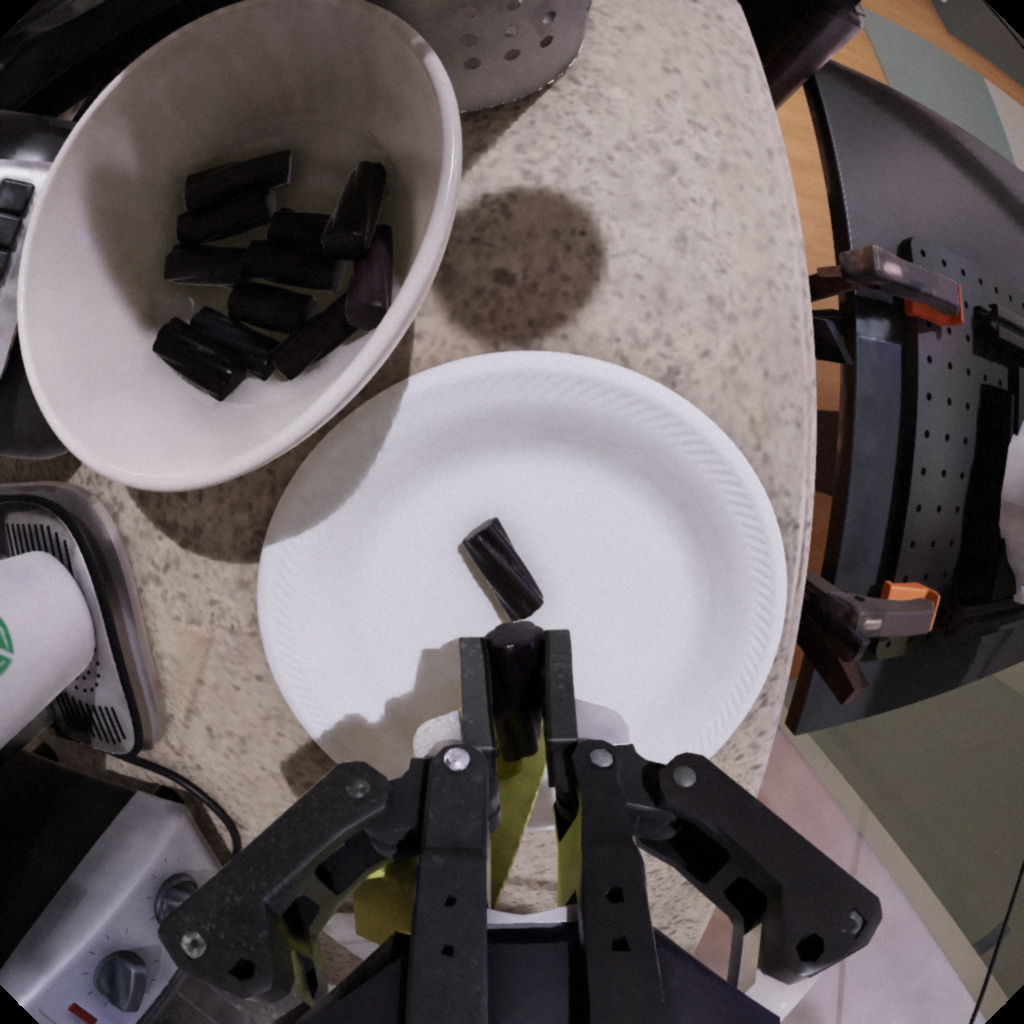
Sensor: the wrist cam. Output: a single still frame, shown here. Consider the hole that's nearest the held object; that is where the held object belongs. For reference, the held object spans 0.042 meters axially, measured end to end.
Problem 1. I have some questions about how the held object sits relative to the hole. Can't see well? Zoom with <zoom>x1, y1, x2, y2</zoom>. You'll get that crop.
<zoom>430, 620, 640, 830</zoom>
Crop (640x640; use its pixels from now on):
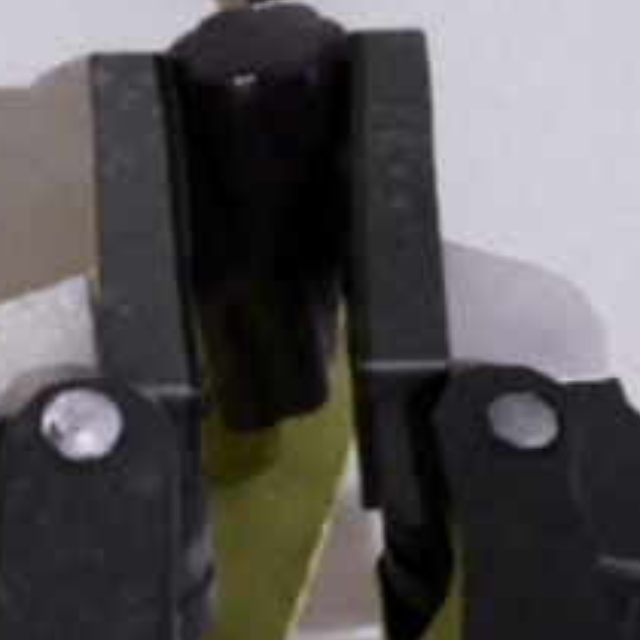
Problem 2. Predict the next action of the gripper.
Tilt the held object's rear end 12.2 degrees right, pivoting on its leading end. Move the held object 5.4 mm left and 1.6 mm closer to the camera. Then slide it straight in.
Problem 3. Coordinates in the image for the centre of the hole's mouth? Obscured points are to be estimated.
(195, 427)
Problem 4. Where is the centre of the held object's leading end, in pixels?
(259, 390)
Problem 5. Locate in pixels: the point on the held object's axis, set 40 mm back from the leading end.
(246, 49)
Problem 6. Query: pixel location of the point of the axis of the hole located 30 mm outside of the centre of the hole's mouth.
(248, 195)
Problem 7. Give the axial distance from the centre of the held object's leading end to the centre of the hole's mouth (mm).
5.8 mm
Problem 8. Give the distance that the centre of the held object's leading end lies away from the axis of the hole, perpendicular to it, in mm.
5.7 mm
